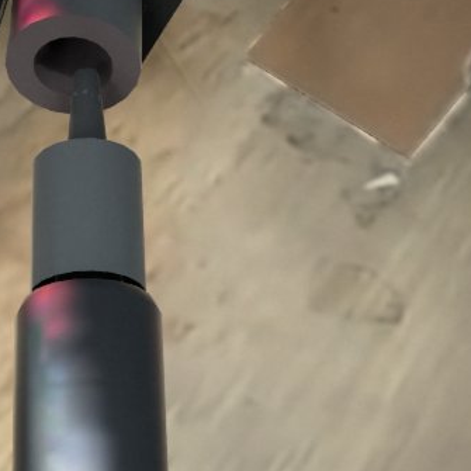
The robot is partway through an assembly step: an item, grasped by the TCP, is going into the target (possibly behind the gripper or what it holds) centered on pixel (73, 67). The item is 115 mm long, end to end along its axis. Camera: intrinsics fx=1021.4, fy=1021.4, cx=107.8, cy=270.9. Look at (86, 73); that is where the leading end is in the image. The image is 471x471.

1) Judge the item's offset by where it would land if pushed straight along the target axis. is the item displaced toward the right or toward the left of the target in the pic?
toward the right

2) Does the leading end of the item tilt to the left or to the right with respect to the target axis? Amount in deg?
Left, 3 degrees

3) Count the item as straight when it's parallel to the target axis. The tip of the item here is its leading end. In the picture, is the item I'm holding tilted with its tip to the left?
Yes

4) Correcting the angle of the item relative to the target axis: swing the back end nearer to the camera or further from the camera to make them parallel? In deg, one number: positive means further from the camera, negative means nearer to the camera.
-8

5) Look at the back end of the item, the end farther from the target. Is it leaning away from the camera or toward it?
Away
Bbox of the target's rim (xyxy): [33, 36, 112, 95]
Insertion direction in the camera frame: [0.03, -0.82, 0.57]
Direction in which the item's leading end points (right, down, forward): [-0.02, -0.90, 0.44]
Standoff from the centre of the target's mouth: 1.3 mm
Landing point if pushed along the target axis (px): (86, 65)
